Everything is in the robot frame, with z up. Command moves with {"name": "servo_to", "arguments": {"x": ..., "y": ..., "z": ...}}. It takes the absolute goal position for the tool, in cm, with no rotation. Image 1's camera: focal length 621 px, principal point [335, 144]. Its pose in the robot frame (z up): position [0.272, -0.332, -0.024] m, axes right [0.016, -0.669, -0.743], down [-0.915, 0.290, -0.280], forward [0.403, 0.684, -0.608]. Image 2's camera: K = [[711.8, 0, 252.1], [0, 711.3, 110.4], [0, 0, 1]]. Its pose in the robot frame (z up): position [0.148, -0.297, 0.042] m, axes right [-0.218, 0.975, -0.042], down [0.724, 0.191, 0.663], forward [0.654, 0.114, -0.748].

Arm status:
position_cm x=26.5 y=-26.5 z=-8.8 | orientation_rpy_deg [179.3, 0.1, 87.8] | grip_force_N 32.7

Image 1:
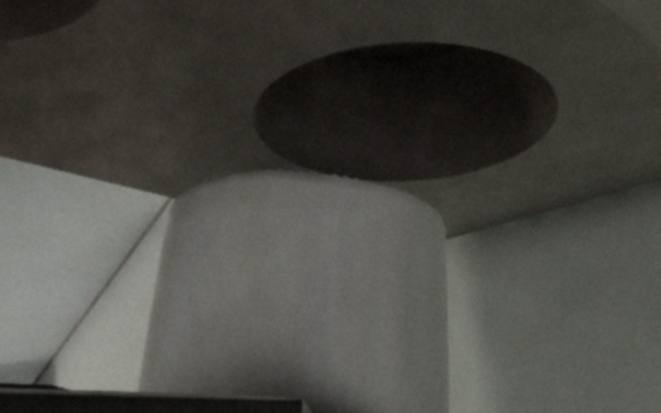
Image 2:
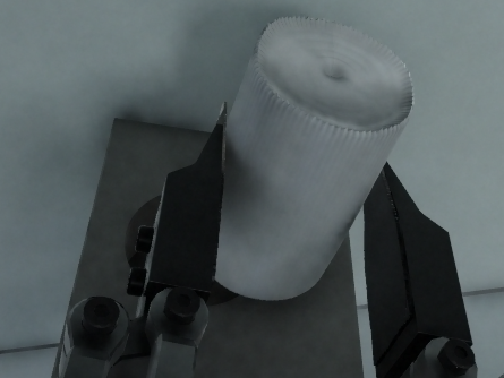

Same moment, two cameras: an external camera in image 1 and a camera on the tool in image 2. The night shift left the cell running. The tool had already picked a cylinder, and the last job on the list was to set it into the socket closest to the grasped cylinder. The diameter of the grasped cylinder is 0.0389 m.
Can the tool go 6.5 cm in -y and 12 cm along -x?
{"name": "servo_to", "arguments": {"x": 14.5, "y": -33.0, "z": -8.8}}
